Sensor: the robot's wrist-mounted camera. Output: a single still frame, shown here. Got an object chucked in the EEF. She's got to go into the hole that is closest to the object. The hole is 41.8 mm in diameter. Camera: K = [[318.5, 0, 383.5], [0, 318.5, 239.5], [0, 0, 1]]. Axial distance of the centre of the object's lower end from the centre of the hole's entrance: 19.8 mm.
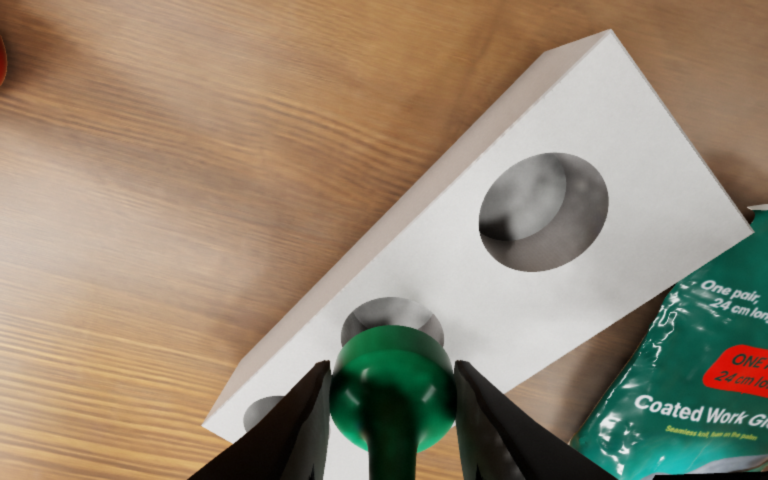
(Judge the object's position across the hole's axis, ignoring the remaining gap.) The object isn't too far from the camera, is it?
No, it isn't.
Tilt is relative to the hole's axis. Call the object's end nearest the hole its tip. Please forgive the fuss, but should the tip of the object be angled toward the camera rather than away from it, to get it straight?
Yes
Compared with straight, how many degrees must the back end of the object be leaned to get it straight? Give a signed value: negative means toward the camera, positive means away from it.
+5°
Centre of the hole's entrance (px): (392, 340)
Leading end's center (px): (393, 376)
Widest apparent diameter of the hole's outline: 103 px
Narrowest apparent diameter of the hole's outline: 82 px
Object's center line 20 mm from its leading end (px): (392, 426)
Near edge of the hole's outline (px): (392, 296)
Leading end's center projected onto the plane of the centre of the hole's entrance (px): (393, 337)
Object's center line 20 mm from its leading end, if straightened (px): (392, 430)
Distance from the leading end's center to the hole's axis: 1.8 mm
